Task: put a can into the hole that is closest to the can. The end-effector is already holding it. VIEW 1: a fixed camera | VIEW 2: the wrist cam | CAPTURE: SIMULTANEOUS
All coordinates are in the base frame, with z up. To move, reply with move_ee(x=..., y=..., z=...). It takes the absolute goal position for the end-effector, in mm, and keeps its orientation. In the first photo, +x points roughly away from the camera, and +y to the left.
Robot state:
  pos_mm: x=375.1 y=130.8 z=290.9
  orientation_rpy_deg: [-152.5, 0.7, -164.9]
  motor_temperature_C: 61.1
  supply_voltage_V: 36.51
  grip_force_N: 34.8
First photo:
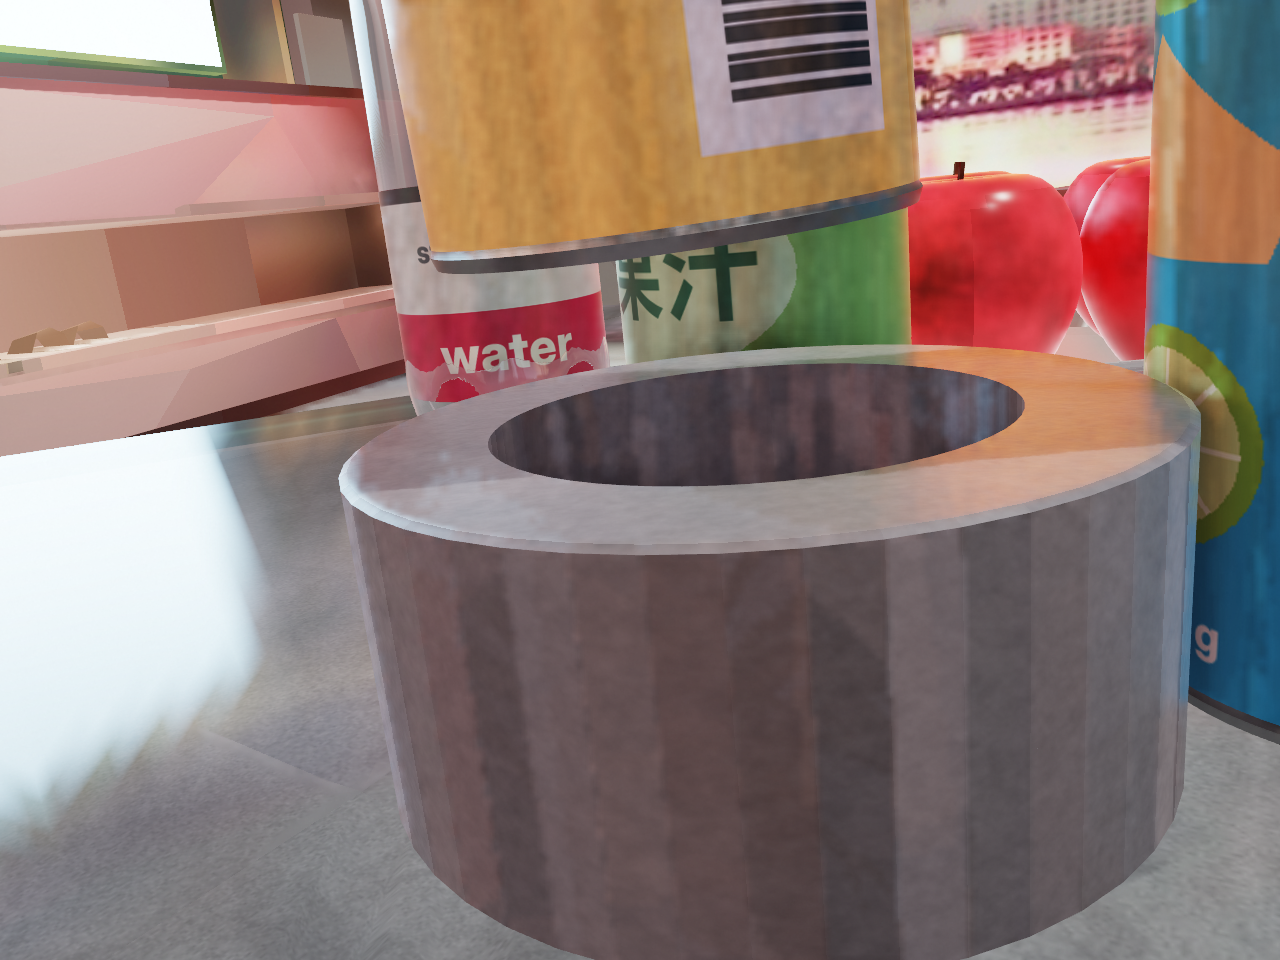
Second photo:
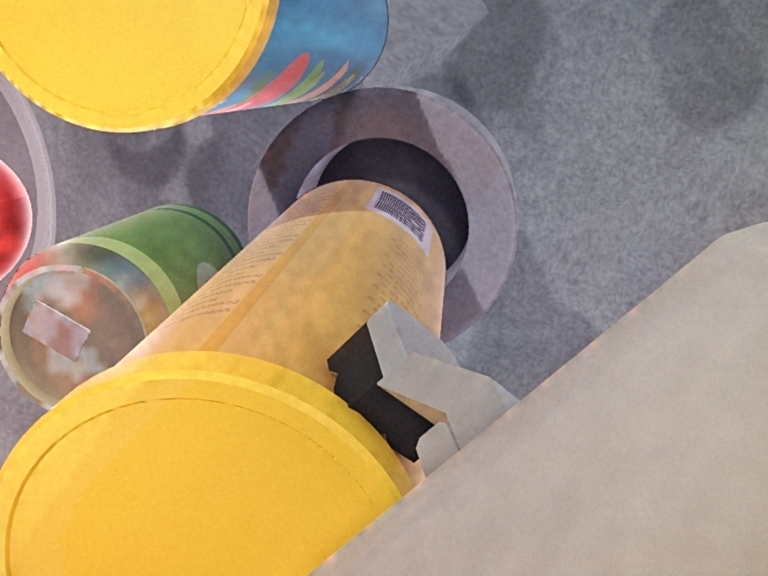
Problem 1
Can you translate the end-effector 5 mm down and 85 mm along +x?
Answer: move_ee(x=460.1, y=130.8, z=285.9)
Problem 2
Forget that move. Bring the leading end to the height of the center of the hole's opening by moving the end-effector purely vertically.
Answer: move_ee(x=375.1, y=130.8, z=266.2)
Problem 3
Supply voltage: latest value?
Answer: 36.51 V
